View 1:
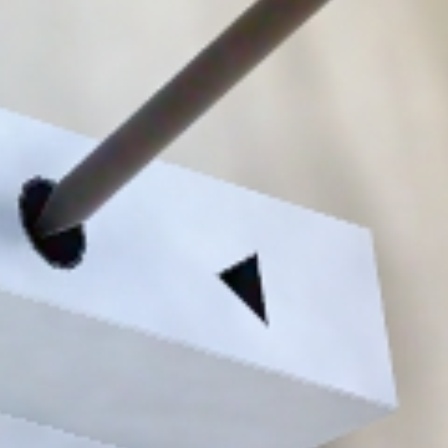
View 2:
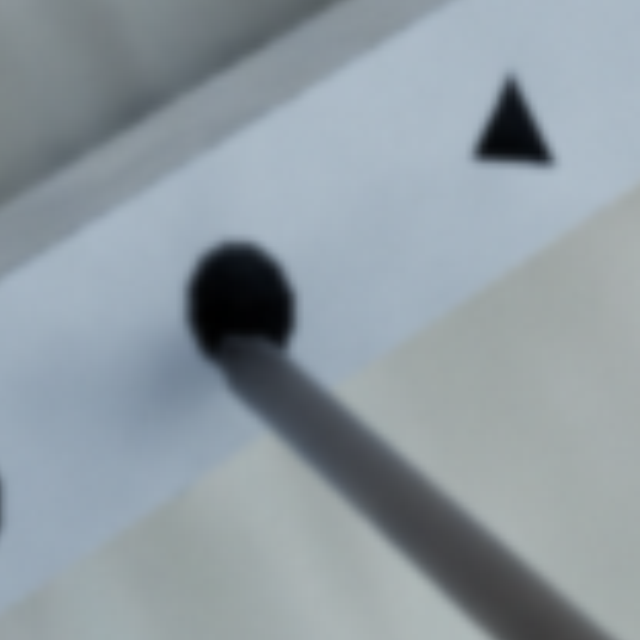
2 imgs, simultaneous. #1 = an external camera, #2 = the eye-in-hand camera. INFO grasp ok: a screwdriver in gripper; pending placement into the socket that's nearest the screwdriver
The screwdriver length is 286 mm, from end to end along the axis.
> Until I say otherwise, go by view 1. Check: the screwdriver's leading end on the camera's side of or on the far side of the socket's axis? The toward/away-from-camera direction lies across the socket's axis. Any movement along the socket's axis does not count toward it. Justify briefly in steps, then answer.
View 1: leading end at (39, 231), socket at (52, 223)
View 2: leading end at (227, 345), socket at (241, 308)
Let g be the gap along the axis, d the offset away from view 1's camera, and s the offset downward in view 1
s ≈ 0.2 mm
In view 1 it looks -1.6 mm out along the axis: 0.82 g + 0.58 d = -1.6
In view 2 it looks 2.7 mm across the axis (down is positive): -0.75 d + 0.66 s = 2.7
Solving: g = 0.5 mm, d = -3.4 mm
So: camera's side
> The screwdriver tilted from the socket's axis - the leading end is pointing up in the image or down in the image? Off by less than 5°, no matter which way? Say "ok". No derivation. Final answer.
down
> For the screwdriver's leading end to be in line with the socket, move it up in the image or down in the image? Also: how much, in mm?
up, 0.2 mm
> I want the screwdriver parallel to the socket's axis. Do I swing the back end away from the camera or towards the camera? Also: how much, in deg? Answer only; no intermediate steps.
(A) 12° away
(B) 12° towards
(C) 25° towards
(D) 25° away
D
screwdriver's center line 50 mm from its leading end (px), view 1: (225, 62)
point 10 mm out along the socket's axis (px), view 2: (317, 297)
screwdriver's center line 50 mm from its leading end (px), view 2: (402, 503)
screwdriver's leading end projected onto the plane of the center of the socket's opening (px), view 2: (224, 345)
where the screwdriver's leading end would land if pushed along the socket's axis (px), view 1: (36, 233)
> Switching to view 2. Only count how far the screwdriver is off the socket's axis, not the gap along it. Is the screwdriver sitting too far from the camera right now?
No
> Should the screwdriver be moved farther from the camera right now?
Yes
